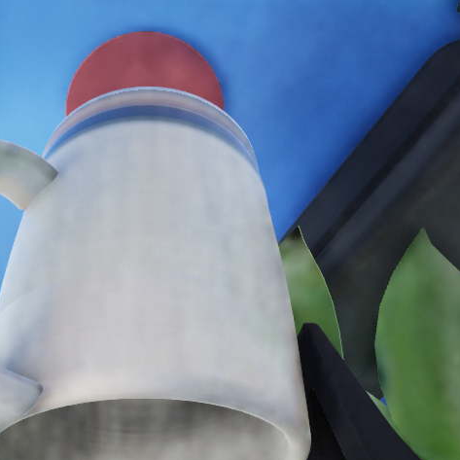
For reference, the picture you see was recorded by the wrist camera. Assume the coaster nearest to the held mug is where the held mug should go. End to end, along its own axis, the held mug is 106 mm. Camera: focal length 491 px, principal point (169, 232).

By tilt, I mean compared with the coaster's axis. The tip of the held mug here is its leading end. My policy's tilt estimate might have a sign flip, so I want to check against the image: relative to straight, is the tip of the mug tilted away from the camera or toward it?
The tip is tilted toward the camera.
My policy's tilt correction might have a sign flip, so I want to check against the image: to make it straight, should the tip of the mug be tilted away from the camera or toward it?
The tip should be tilted away from the camera.
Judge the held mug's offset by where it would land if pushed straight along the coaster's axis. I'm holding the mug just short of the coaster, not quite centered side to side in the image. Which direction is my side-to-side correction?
Rightward.
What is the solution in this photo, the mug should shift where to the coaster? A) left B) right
B
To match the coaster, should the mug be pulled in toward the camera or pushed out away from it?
Pushed out
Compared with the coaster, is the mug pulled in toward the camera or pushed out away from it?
Pulled in
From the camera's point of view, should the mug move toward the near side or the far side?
Toward the far side.
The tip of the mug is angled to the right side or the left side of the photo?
It is angled to the right side.
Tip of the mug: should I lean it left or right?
Left.
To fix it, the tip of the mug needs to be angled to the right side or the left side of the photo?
It needs to be angled to the left side.
